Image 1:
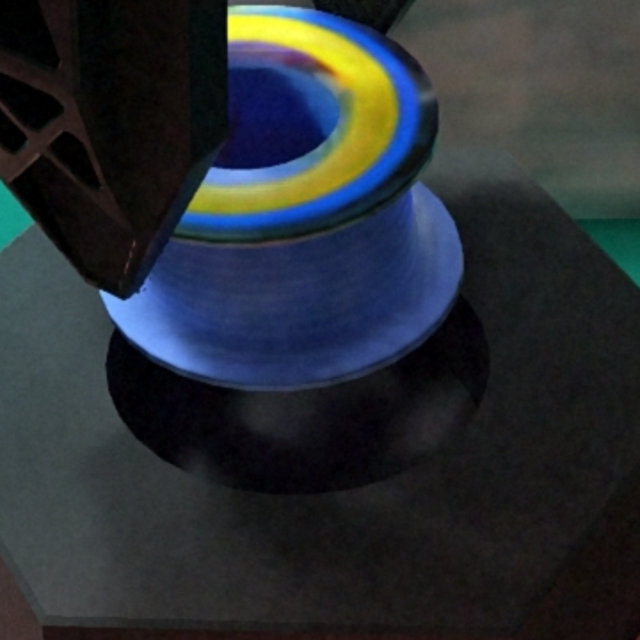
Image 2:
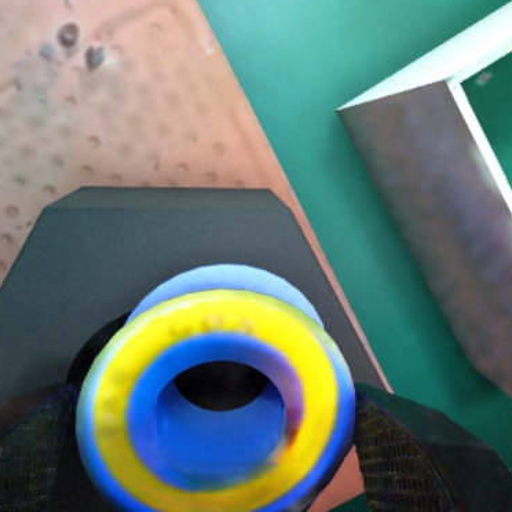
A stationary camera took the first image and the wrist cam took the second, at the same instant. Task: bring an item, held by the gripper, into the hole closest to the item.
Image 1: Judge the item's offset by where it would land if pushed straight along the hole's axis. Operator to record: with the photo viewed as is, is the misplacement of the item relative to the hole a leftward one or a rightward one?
Leftward
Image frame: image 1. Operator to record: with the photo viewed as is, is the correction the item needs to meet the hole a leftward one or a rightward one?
Rightward
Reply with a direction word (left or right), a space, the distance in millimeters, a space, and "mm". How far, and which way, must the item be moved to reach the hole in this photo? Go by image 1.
right 2 mm
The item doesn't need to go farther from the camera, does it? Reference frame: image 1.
No, it doesn't.
